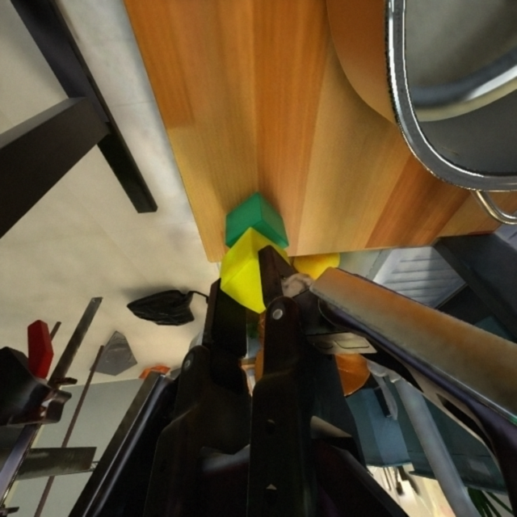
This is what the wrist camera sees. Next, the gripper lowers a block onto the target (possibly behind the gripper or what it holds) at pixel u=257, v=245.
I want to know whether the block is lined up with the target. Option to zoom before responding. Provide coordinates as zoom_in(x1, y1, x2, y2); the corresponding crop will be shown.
zoom_in(170, 180, 320, 330)
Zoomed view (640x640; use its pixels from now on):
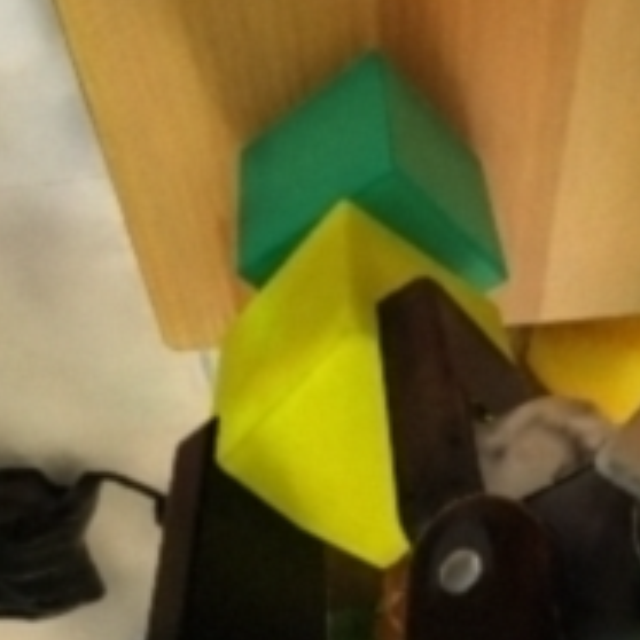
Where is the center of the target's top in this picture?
[375, 279]
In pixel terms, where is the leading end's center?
[359, 320]
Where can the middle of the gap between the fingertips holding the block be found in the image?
[341, 395]
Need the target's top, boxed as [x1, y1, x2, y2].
[232, 167, 512, 368]
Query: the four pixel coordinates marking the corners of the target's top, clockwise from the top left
[232, 276], [392, 167], [512, 282], [361, 368]
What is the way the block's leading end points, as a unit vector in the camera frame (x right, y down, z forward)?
[-0.06, -0.59, 0.80]
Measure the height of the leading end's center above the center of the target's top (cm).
0.4 cm
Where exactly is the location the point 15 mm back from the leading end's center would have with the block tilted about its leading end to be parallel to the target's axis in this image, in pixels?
[366, 403]
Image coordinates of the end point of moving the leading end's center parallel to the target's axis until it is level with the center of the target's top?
[357, 298]
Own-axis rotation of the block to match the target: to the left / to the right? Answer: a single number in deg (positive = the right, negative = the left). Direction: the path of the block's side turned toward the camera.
11
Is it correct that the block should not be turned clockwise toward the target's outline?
No
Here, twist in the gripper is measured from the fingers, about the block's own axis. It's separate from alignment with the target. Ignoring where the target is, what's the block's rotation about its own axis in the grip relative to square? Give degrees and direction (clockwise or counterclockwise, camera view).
12° counterclockwise
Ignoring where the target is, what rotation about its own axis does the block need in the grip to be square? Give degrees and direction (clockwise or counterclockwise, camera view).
12° clockwise
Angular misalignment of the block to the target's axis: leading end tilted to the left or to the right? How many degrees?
0°
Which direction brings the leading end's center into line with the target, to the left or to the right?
Right
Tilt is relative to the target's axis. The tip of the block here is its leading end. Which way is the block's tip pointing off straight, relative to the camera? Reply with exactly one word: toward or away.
away
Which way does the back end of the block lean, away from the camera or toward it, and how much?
Toward the camera, 13 degrees.
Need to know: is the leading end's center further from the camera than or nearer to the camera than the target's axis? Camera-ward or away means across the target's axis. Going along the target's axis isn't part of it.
Further
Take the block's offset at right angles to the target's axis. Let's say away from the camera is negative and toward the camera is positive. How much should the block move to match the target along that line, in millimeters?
+4 mm
